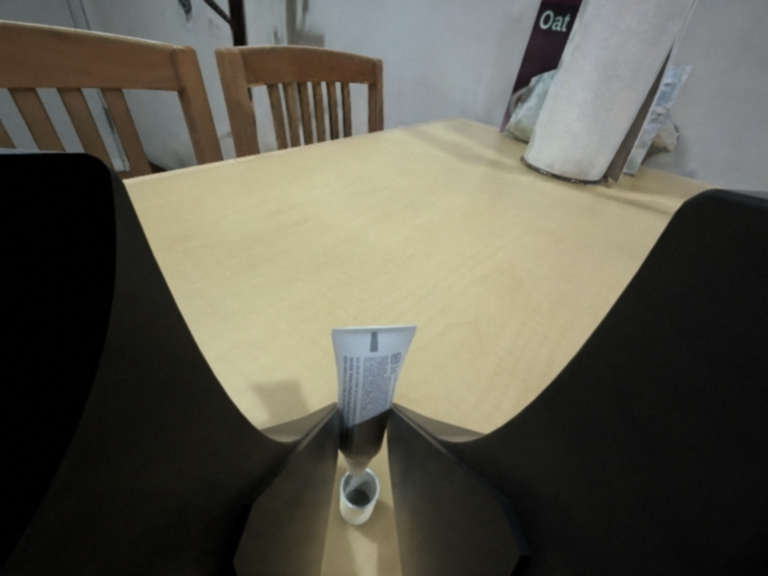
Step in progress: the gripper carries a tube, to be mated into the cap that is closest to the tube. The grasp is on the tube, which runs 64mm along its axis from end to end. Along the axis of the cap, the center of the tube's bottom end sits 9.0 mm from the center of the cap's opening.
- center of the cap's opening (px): (360,487)
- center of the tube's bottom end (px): (356,469)
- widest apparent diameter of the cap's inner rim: 37 px
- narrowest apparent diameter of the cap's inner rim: 33 px
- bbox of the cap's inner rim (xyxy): [343, 469, 376, 506]
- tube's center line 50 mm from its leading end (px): (370,364)
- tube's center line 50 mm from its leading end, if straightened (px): (371,388)
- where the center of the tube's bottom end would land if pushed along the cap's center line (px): (354,479)
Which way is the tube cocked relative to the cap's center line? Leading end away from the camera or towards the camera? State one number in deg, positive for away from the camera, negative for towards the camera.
-10
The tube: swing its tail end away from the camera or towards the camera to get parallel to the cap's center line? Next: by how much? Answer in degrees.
towards, 10 degrees
